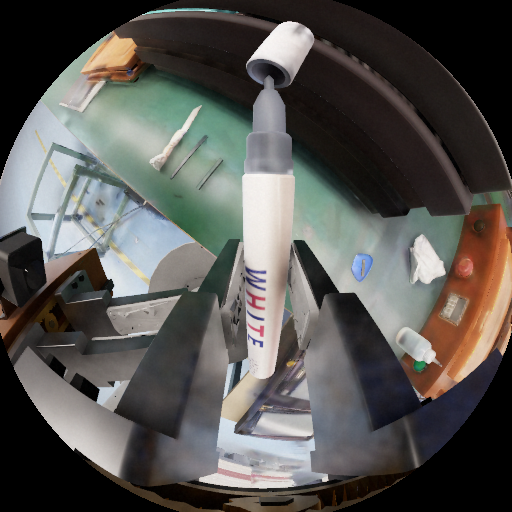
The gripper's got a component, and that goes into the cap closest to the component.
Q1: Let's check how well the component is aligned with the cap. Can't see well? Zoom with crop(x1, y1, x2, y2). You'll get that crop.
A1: crop(190, 60, 300, 170)
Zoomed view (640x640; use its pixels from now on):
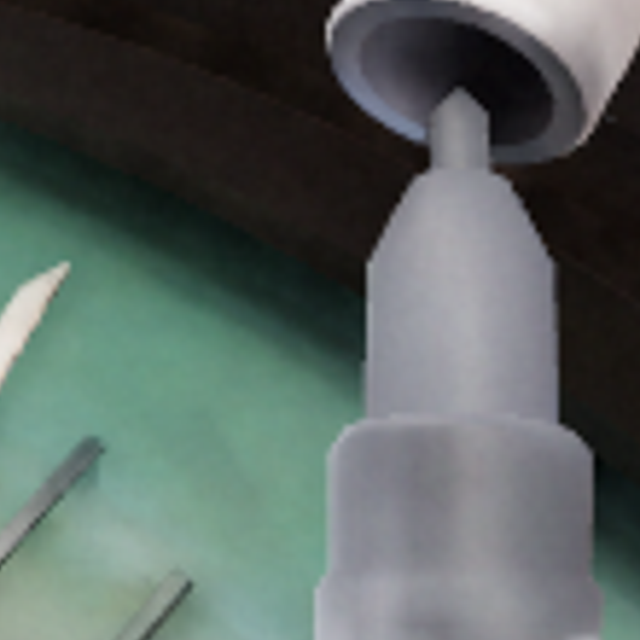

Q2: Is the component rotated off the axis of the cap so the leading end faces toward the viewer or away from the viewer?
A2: Toward

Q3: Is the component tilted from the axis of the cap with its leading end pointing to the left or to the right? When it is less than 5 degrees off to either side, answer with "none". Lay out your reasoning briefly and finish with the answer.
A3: Leading end at (459, 91)
20 mm back along its center line: (460, 408)
If it were straight, that would be at (308, 360)
The difference has a component of 161.3 px to the right
At about 19.7 px/mm, that's 161.3 / 19.7 = 8.2 mm
Its back end leans asin(8.2 / 20) = 24° that way, so its leading end points to the left
=> Left
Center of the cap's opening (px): (455, 83)
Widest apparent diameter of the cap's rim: 207 px
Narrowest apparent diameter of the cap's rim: 114 px
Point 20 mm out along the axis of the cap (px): (303, 350)
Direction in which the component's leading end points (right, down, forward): [0.00, -0.89, -0.45]

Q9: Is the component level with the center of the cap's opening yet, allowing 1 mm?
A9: Yes
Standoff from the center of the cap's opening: 0.3 mm
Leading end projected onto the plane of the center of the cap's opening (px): (462, 88)
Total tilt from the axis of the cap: 25 degrees
